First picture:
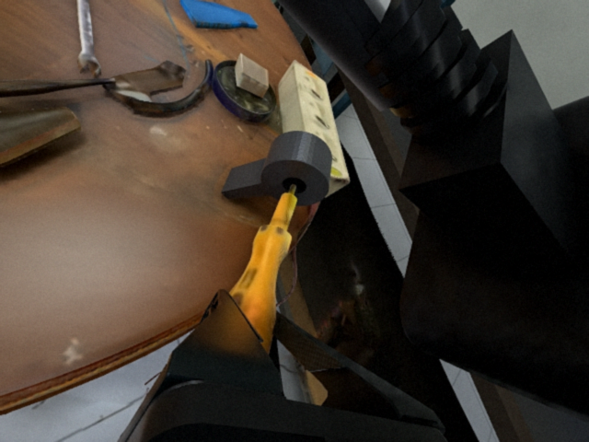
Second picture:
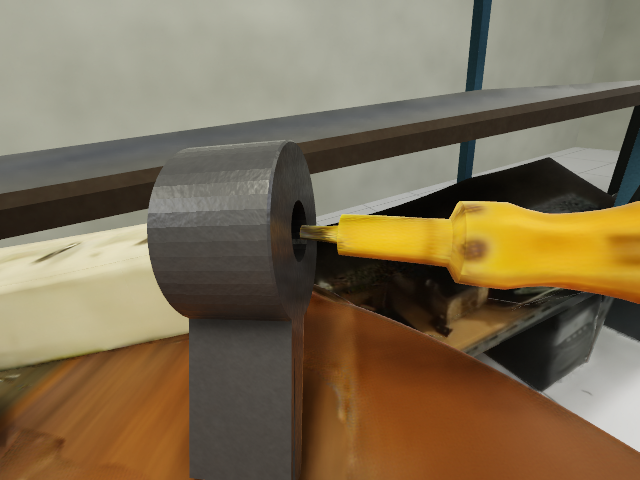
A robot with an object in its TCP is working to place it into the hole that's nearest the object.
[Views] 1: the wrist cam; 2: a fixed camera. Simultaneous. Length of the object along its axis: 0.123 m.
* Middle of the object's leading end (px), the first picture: (293, 186)
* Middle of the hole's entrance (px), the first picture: (294, 185)
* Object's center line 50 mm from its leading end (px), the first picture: (271, 248)
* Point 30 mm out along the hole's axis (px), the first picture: (286, 221)
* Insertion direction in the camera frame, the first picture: [0.17, -0.84, 0.51]
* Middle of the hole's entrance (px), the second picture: (299, 231)
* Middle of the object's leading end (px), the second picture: (301, 232)
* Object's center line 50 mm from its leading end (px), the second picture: (500, 244)
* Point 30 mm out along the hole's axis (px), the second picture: (411, 228)
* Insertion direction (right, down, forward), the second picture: [-0.98, 0.02, 0.19]
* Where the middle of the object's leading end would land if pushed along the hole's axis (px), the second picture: (299, 232)
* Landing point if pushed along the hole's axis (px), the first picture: (293, 185)

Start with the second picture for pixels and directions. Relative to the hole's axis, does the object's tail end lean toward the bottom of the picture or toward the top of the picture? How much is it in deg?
Down, 4.7°

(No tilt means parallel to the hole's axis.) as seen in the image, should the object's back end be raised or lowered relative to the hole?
it should be raised.

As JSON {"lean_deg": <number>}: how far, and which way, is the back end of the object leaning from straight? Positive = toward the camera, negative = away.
{"lean_deg": 3.3}

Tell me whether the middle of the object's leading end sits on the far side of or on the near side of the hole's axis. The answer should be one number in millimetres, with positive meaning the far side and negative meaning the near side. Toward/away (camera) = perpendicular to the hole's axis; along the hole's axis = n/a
-0.2
